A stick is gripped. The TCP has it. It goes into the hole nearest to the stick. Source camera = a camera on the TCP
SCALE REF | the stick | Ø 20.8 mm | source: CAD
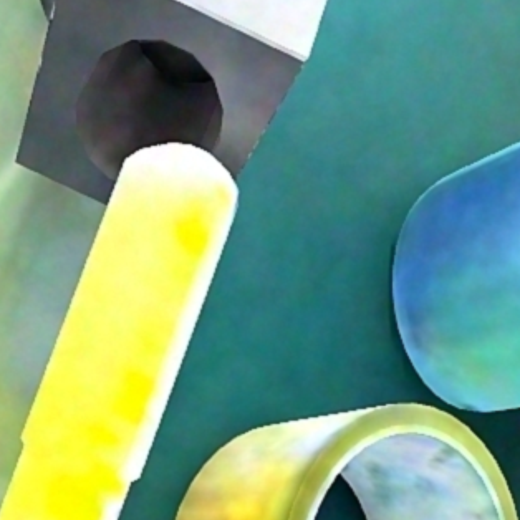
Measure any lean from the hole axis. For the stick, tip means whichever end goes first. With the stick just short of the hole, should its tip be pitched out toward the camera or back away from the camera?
Back away from the camera

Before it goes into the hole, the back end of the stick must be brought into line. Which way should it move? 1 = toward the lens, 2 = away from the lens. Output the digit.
1

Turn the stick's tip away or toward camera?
away

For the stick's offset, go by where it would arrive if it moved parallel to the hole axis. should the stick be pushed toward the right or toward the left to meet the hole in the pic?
toward the left

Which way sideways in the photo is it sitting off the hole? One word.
right
